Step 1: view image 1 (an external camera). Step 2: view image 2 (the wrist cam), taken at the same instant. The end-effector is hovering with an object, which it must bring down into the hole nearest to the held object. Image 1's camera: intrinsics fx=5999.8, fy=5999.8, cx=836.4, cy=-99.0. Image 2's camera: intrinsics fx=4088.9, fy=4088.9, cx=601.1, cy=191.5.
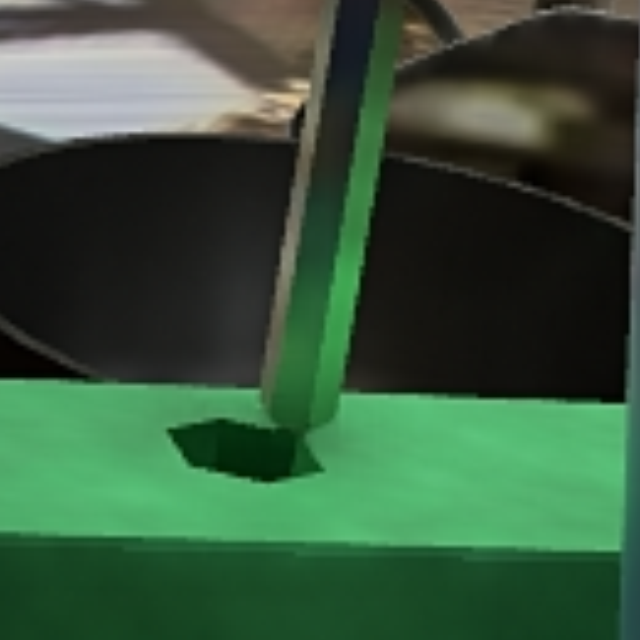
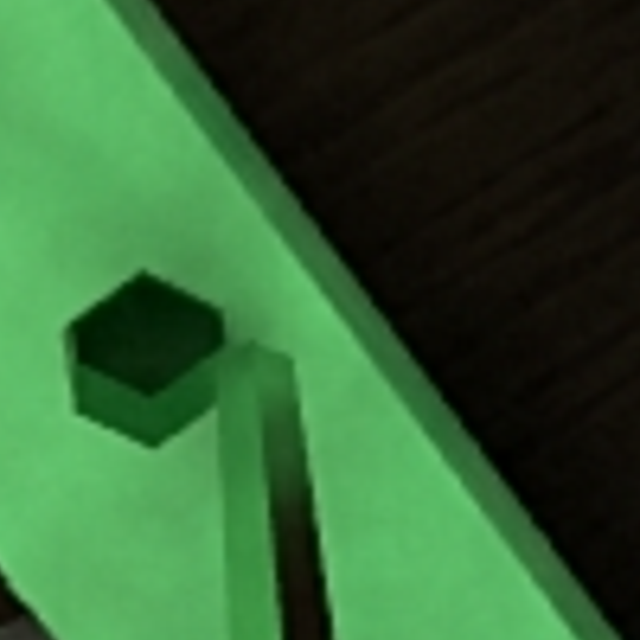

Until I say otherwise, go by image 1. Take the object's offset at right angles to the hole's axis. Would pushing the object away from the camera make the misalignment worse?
Yes

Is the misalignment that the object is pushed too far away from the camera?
Yes

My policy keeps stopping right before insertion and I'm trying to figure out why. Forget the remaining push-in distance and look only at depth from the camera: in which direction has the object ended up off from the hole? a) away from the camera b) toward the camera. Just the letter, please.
a

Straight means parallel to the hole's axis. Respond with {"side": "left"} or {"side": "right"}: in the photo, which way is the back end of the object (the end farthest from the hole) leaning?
{"side": "left"}

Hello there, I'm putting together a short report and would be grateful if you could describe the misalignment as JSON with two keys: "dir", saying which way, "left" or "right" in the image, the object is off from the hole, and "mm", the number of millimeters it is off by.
{"dir": "right", "mm": 2.5}

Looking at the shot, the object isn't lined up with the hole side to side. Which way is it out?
Right

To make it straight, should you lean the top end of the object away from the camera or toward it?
toward
